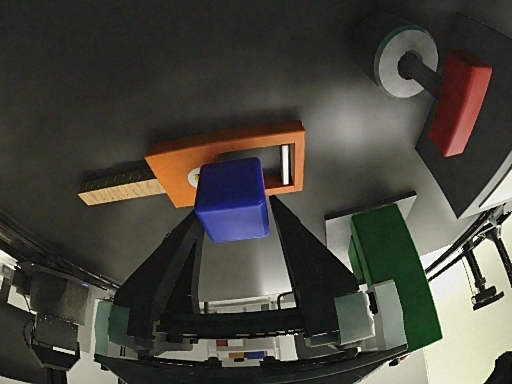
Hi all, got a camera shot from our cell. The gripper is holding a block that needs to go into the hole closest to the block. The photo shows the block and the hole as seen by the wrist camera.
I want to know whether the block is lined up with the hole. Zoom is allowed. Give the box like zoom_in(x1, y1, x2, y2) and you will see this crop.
zoom_in(110, 90, 330, 310)
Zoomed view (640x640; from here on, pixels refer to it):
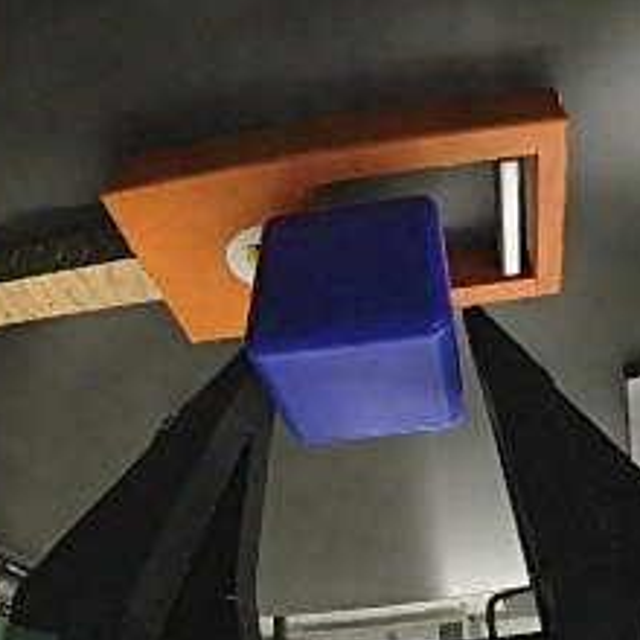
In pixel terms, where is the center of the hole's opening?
[428, 236]
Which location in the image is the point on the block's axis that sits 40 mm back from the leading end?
[362, 392]
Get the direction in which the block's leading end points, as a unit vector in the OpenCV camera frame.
[-0.06, -0.73, 0.68]
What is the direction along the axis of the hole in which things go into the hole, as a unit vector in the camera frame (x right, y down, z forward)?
[-0.08, -0.78, 0.62]
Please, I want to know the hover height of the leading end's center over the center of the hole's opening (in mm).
5.3 mm
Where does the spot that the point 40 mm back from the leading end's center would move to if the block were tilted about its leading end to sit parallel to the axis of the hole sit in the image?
[366, 400]
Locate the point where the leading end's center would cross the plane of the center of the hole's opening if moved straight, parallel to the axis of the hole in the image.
[361, 243]
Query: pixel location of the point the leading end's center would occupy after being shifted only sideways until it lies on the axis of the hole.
[430, 251]
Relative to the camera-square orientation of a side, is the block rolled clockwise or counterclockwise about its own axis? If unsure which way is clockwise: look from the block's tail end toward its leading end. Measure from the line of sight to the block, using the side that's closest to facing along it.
Counterclockwise
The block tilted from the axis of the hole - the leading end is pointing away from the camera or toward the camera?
Away
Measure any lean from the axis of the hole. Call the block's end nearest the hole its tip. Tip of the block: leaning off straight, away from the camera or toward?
Away
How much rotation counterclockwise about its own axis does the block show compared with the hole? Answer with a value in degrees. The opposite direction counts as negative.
0
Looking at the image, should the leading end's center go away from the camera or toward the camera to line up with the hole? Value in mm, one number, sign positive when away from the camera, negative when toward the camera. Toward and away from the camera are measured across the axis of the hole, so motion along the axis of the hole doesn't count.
-0.6
